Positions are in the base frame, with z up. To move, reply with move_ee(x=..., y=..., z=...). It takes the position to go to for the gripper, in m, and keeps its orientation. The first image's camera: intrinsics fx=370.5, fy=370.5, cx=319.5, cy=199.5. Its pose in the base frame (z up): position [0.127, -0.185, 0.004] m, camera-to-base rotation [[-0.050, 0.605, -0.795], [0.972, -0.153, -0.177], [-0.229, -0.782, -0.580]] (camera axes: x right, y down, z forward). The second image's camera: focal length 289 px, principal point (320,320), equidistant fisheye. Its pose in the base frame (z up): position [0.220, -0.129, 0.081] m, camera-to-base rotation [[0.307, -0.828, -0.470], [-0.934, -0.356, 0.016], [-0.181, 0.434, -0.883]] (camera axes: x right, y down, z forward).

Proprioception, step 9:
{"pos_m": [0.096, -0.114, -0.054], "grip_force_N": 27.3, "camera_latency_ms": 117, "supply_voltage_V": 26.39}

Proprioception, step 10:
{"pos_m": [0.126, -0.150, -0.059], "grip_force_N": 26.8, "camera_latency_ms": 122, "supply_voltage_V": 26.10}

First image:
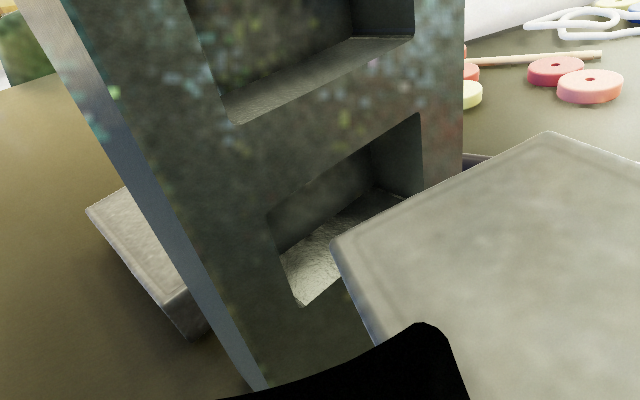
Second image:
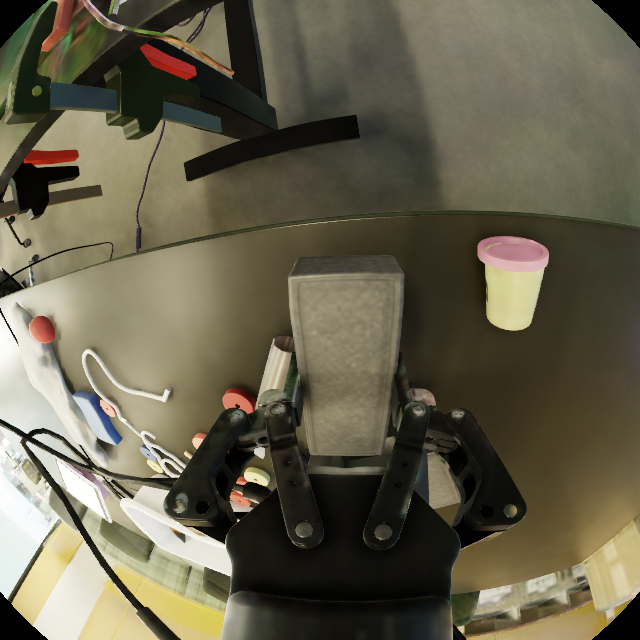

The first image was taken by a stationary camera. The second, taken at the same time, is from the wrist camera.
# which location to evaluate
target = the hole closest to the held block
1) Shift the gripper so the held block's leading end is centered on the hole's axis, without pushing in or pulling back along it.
move_ee(x=0.128, y=-0.152, z=-0.060)
